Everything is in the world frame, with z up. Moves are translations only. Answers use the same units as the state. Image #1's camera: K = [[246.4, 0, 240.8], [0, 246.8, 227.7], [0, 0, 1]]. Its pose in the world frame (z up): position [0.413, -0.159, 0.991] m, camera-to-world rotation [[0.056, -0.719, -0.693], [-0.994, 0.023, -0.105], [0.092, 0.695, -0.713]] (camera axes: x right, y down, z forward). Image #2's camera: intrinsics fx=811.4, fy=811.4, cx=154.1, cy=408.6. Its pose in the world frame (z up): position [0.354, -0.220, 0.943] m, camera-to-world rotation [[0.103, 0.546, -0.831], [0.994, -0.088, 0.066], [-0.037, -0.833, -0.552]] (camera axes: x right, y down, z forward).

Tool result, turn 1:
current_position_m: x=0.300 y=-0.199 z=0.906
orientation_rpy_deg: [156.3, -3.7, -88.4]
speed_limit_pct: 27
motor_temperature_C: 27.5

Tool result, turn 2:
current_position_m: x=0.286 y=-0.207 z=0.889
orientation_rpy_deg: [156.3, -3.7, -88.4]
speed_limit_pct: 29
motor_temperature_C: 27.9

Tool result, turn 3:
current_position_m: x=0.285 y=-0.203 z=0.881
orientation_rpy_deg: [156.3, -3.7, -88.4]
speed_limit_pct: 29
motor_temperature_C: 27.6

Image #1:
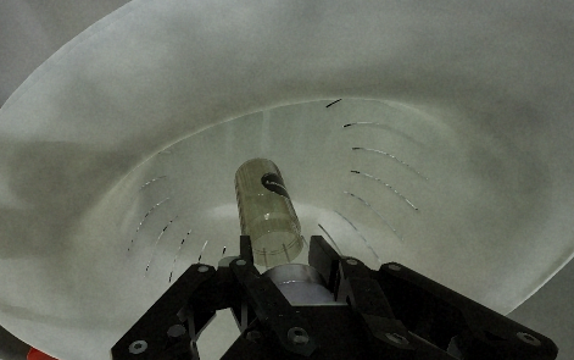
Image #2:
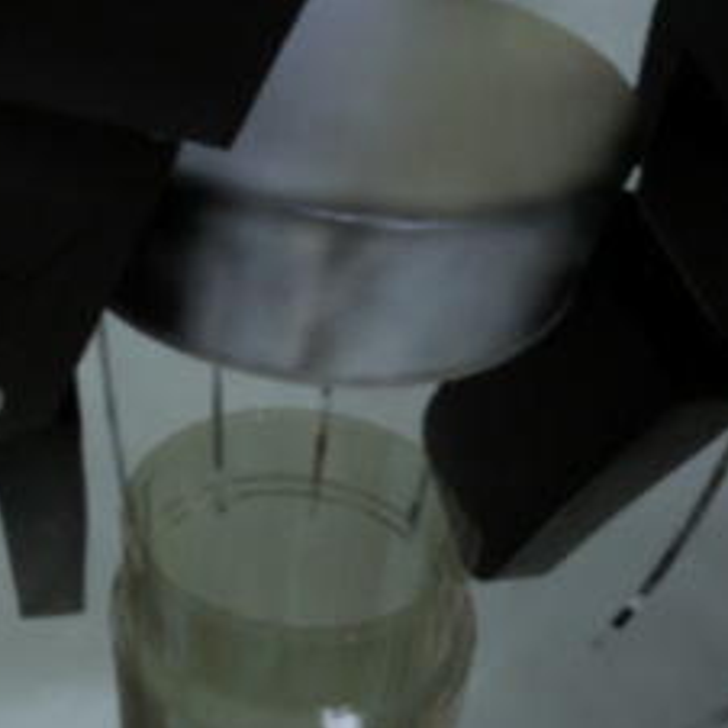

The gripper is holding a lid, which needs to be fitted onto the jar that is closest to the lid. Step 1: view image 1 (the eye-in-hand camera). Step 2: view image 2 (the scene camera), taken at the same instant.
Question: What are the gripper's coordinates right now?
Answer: x=0.285 y=-0.203 z=0.881
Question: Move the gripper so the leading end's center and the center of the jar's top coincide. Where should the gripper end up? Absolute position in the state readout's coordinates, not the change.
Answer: x=0.284 y=-0.202 z=0.848
